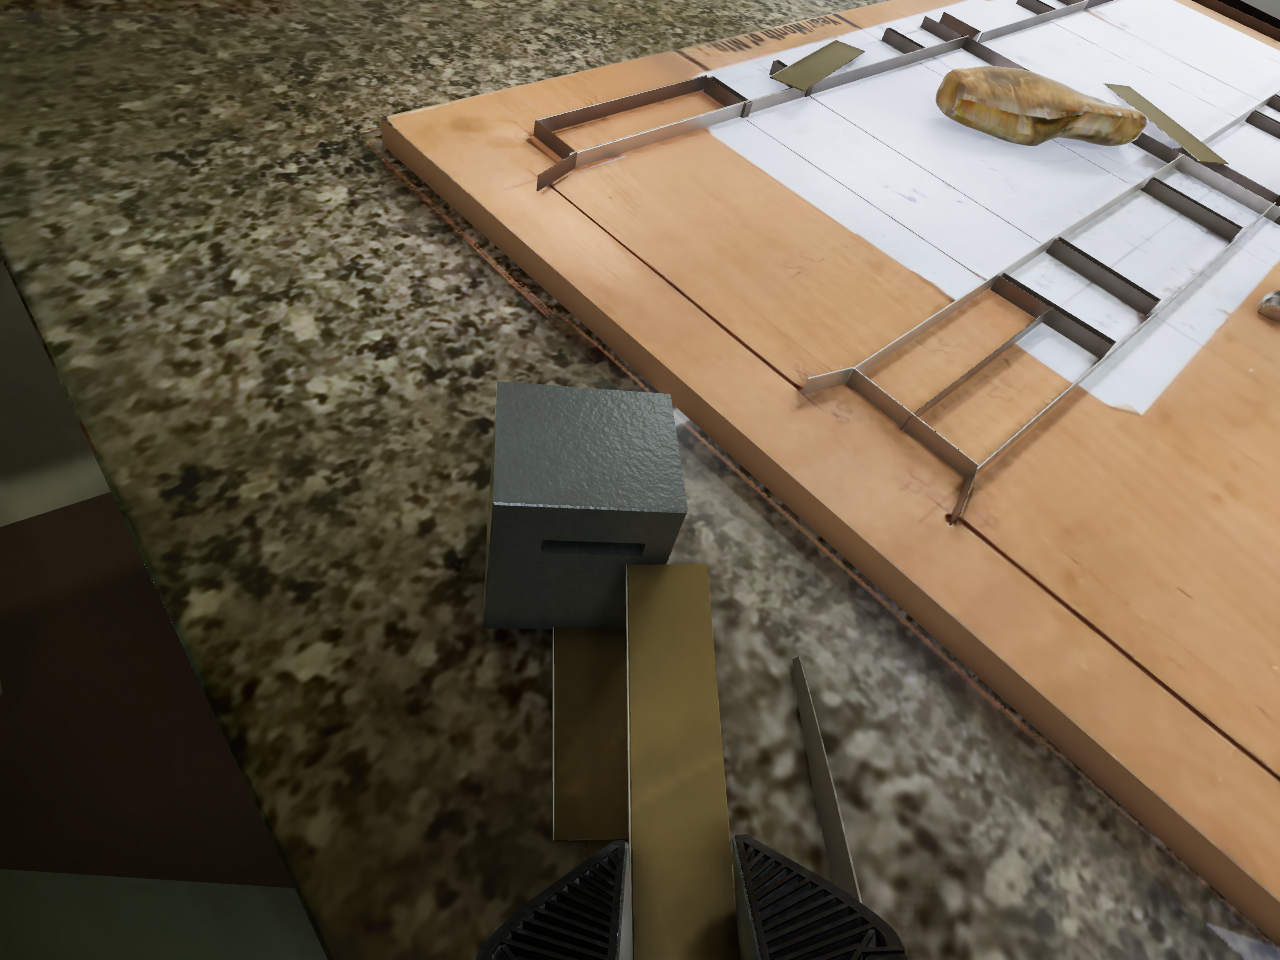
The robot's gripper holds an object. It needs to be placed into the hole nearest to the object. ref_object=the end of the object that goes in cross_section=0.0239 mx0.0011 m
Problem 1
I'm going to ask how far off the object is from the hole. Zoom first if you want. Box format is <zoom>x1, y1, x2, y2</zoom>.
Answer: <zoom>510, 480, 870, 840</zoom>
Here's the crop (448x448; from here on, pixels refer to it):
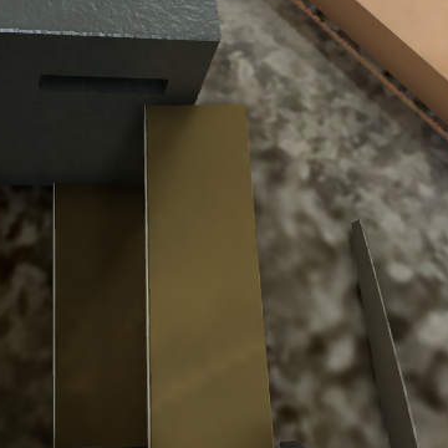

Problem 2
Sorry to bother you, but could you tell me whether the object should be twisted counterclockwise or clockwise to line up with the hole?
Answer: Clockwise

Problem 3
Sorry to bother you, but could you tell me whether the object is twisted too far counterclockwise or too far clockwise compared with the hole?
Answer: Counterclockwise

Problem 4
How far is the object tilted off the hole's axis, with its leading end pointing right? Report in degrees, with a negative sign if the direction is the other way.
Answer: 4

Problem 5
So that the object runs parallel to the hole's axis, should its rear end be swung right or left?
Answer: Right

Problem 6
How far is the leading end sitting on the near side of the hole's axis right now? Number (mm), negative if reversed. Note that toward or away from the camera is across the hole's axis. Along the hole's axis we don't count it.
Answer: -10

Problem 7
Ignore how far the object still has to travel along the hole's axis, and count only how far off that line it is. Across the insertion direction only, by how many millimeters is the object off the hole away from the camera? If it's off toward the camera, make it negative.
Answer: +10 mm

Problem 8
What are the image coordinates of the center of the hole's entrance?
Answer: x=103, y=85

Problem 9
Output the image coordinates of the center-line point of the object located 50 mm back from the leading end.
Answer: x=204, y=316

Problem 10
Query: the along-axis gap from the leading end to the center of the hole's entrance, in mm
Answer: 2 mm

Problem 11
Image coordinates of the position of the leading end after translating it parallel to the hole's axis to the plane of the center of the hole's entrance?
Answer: x=193, y=98
